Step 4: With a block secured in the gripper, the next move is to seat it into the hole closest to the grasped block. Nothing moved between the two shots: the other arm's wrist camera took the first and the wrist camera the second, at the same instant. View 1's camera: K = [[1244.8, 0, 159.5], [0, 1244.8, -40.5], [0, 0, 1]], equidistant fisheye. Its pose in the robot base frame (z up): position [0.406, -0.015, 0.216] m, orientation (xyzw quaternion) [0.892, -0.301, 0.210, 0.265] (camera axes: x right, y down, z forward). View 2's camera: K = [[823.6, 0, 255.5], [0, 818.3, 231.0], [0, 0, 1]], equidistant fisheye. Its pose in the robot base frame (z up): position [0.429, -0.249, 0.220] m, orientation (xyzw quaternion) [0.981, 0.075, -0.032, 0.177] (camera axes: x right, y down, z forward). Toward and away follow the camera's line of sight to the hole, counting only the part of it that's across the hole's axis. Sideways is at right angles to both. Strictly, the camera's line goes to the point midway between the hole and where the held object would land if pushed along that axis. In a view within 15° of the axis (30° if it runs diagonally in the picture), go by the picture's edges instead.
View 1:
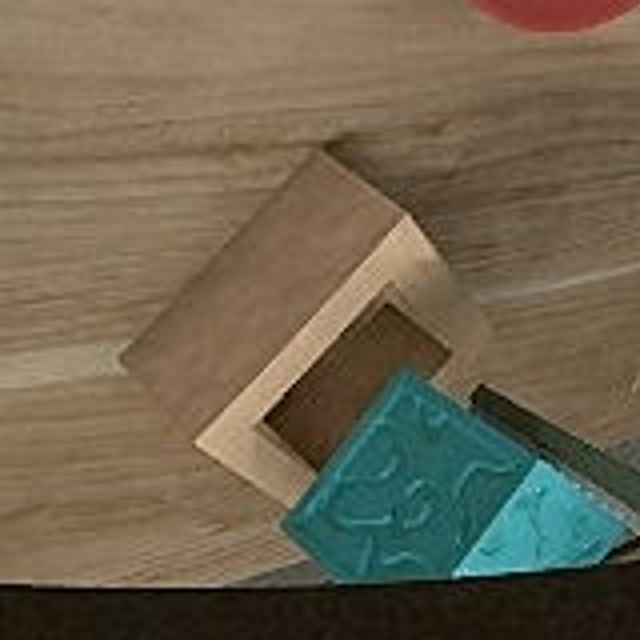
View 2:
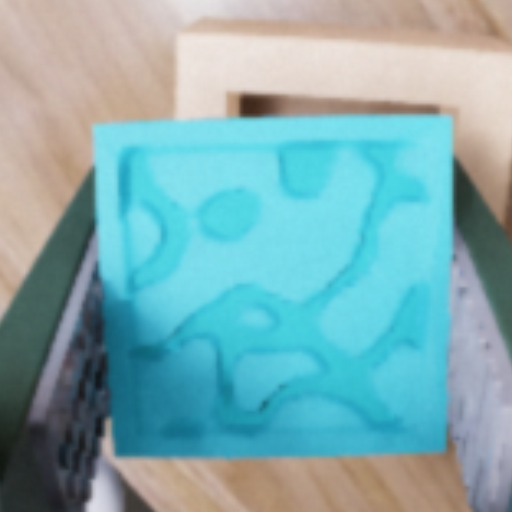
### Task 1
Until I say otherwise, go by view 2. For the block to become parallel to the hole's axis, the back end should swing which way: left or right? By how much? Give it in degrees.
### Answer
left, 3°

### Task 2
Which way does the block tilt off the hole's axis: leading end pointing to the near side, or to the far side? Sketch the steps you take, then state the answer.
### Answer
If it were straight, the block would be seen about 21° from end-on
It's seen about 9° from end-on
Its back end leans 21 - 9 = 12° to the near side, so its leading end points to the far side
Answer: far side

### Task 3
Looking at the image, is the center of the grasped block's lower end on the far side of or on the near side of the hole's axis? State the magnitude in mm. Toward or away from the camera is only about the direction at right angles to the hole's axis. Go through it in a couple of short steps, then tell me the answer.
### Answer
View 2: leading end at [276, 240], hole at [335, 208]
View 1: leading end at [394, 481], hole at [360, 389]
Let g be the gap along the axis, d the offset away from view 2's camera, and s the offset to the right in view 2
s ≈ -12.2 mm
In view 2 it looks 6.4 mm out along the axis: 0.32 g + 0.94 d + 0.1 s = 6.4
In view 1 it looks 23.0 mm out along the axis: 0.86 g + 0.52 d + 0.02 s = 23.0
Solving: g = 27.9 mm, d = -1.4 mm
Answer: near side, 1.4 mm

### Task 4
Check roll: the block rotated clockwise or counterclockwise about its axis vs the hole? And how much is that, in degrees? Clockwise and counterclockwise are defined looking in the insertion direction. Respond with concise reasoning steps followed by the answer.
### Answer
Across its leading end, its midline runs from [152, 243] to [399, 238]
Matched to the hole, that would run from [152, 234] to [399, 247]
So it's rolled about 4° counterclockwise
Answer: counterclockwise, 4°
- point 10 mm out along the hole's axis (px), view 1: [383, 410]
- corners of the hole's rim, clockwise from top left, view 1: [390, 277], [454, 353], [331, 487], [251, 428]
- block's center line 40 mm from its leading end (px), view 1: [494, 559]
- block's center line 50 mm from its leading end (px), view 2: [276, 295]
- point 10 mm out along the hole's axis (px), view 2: [335, 223]
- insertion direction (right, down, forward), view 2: [0.09, -0.34, 0.94]
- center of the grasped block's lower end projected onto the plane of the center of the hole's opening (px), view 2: [284, 198]
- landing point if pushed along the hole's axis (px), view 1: [327, 420]

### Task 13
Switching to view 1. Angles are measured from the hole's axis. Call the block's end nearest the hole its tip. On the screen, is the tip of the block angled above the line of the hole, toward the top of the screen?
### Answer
No

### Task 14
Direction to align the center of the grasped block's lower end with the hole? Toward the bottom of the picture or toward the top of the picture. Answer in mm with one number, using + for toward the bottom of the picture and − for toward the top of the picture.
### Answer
-12.2
